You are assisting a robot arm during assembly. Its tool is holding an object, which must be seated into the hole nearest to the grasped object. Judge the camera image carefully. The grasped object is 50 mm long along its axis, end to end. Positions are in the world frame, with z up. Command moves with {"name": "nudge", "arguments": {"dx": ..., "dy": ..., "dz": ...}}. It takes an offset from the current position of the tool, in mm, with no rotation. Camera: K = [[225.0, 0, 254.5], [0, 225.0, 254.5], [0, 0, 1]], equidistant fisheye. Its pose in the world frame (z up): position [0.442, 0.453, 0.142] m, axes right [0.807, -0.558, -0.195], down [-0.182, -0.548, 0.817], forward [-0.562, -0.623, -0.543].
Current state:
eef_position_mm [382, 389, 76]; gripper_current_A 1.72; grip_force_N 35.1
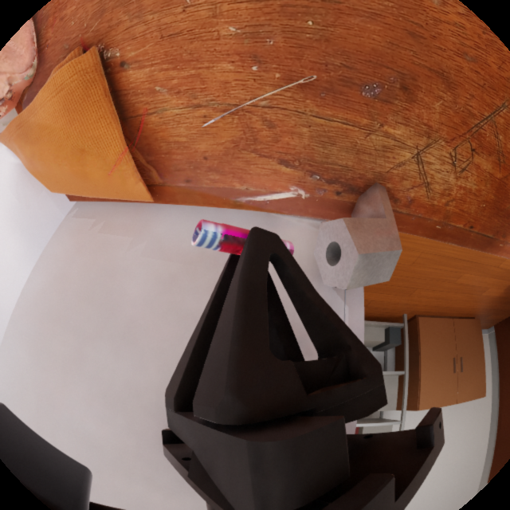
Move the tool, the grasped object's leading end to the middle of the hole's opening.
{"name": "nudge", "arguments": {"dx": 19, "dy": -22, "dz": -9}}

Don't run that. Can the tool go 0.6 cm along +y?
{"name": "nudge", "arguments": {"dx": 0, "dy": 6, "dz": 0}}

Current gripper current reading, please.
1.72 A
